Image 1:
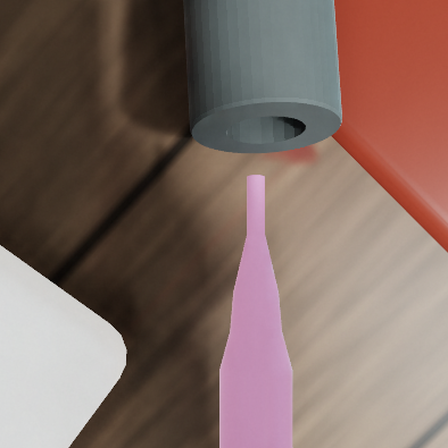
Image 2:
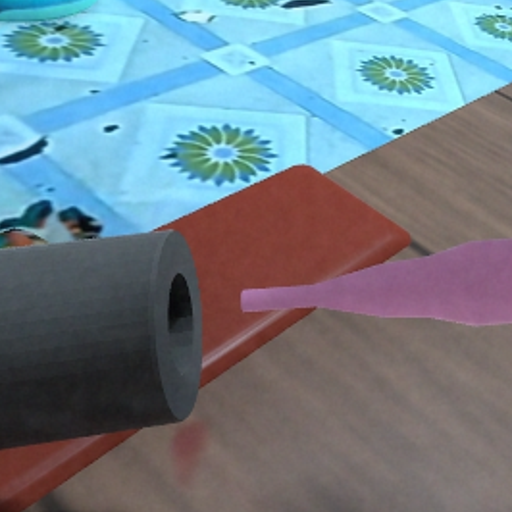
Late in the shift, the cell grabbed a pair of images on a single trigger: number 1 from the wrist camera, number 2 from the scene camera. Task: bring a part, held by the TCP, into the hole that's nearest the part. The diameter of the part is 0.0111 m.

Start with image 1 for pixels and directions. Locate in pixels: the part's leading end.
[255, 177]

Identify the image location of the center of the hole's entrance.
[265, 130]

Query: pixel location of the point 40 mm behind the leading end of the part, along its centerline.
[256, 436]

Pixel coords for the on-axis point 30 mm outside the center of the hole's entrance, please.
[276, 312]

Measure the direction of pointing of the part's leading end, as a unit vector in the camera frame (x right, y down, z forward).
[0.00, -1.00, 0.05]

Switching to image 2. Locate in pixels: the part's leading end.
[243, 301]

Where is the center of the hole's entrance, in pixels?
[181, 322]

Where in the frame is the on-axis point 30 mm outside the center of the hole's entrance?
[405, 292]

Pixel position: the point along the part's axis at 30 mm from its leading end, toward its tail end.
[473, 282]

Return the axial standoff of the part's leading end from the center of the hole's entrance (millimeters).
9 mm

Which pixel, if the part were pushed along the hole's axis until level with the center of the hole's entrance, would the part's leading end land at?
[171, 310]

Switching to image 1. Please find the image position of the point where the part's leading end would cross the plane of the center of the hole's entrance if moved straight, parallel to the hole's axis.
[252, 121]

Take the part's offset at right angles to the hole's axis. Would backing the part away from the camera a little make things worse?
No

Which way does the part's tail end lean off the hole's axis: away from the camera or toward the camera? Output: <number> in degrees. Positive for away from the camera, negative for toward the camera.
0.8

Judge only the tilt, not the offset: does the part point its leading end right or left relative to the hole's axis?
right

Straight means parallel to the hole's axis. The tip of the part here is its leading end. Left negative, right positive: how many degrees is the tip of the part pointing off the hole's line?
3.2°

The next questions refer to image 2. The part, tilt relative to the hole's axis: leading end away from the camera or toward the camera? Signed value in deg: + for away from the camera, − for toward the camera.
1.6

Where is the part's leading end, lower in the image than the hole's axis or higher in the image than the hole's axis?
higher
